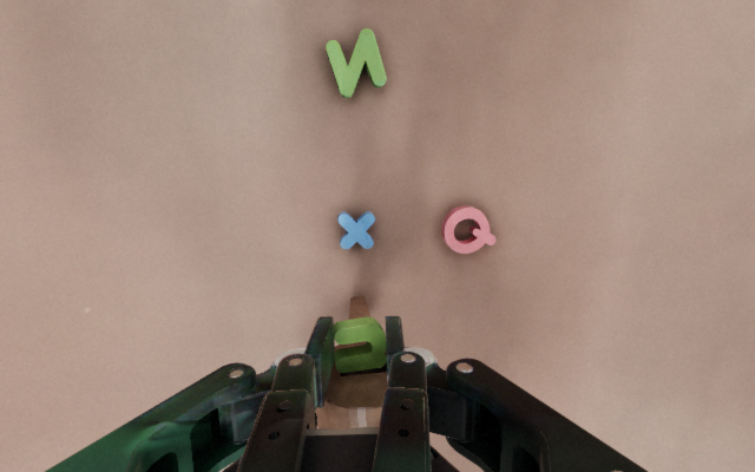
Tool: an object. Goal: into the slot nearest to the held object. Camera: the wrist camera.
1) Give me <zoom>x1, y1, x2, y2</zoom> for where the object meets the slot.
<zoom>310, 290, 430, 410</zoom>
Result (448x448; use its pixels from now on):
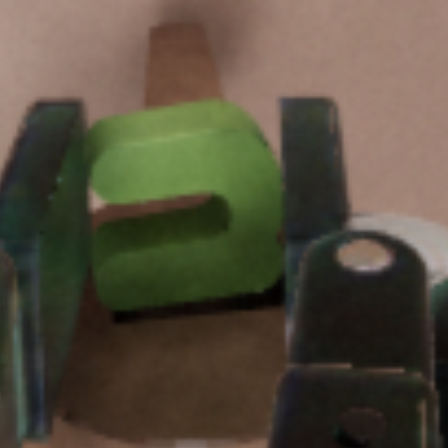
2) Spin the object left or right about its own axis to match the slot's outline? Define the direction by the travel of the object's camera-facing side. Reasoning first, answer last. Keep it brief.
Across its leading end, its midline runs from (111, 301) to (272, 268)
Matched to the slot, that would run from (110, 295) to (274, 275)
So it's rolled about 8° right
Answer: left
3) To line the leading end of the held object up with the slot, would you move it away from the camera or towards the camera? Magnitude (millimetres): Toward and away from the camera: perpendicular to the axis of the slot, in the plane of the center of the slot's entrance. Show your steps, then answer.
Leading end at (193, 285), slot at (205, 291)
Gap along the axis ≈ 2.4 mm
Pushed straight in, it lands at (193, 301)
Its miss has a component of 8.3 px towards the camera
Scale that way ≈ 4.88 px/mm
Offset = 8.3 / 4.88 = 1.7 mm
Answer: 1.7 mm away
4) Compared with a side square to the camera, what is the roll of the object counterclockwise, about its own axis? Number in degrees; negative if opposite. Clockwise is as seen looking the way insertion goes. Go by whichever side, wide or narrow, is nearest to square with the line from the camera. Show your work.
Across its leading end, its midline runs from (111, 301) to (272, 268)
Square to the camera, that would run from (110, 295) to (274, 275)
So it's rolled about 8° counterclockwise
Answer: 8
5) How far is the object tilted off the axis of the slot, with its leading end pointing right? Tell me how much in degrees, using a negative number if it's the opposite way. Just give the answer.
2
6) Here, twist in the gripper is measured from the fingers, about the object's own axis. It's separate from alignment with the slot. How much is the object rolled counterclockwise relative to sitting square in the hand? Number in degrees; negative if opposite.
13
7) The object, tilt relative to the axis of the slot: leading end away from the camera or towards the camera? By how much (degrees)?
1 degree towards
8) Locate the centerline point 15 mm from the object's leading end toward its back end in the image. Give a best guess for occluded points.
(183, 179)
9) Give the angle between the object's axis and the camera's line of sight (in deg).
56
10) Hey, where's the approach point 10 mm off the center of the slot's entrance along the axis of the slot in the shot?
(201, 223)
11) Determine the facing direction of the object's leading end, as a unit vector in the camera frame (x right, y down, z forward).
[0.07, 0.97, 0.23]
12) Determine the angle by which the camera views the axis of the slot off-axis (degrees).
54
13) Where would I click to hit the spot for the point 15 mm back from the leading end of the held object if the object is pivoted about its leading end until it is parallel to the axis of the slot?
(187, 180)
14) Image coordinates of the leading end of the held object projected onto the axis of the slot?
(204, 275)
